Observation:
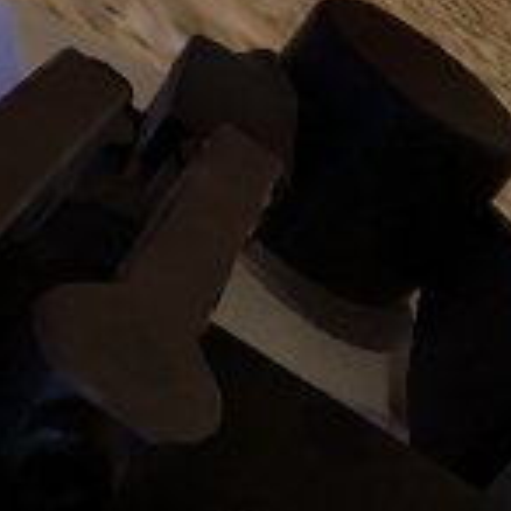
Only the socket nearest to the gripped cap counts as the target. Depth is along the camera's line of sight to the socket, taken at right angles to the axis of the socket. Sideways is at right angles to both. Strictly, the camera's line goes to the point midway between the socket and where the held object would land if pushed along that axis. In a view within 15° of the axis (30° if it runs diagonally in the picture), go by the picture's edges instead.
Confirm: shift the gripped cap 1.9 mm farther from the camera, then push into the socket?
No. Tilt the gripped cap's rear end 4 degrees right, pivoting on its lower end. Then make that move, and guide it straight in.
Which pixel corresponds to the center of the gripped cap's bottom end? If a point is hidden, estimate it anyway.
x=311, y=220
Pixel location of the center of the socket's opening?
x=306, y=245
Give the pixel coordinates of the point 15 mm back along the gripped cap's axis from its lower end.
x=383, y=129
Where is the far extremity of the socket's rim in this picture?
x=338, y=208
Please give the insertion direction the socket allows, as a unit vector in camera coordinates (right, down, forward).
[-0.61, 0.70, 0.36]
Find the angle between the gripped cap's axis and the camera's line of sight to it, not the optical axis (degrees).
68
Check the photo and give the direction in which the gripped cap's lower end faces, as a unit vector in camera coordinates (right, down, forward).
[-0.56, 0.74, 0.37]
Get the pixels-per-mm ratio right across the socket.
7.9
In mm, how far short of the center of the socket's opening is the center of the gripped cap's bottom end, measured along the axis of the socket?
3.8 mm
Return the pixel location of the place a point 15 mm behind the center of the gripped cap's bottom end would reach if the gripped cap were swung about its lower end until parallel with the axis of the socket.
x=389, y=134
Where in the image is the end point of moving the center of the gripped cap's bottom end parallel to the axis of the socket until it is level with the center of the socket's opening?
x=292, y=241
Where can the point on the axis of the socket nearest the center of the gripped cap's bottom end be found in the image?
x=325, y=224
